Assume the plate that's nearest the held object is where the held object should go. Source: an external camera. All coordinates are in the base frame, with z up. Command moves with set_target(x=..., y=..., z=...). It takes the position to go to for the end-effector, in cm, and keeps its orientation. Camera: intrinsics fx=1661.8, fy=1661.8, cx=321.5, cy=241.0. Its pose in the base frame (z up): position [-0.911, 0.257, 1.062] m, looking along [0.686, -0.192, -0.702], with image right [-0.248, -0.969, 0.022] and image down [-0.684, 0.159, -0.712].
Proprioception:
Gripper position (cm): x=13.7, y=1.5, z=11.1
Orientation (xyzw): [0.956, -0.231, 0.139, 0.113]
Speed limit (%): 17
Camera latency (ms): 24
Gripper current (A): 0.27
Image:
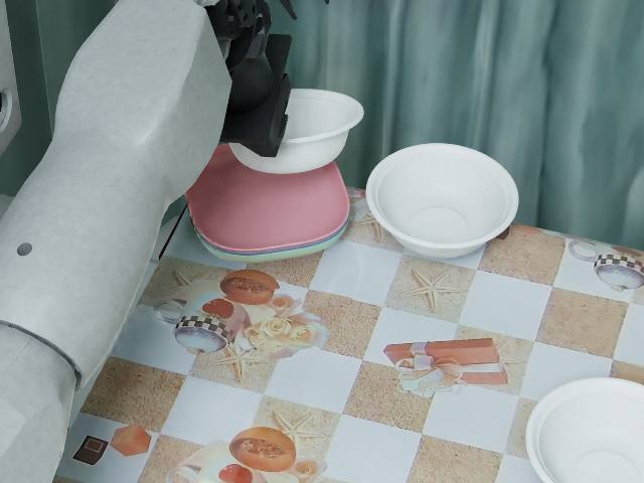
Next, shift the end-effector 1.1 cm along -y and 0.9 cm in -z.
set_target(x=13.7, y=0.4, z=10.2)

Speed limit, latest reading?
17%
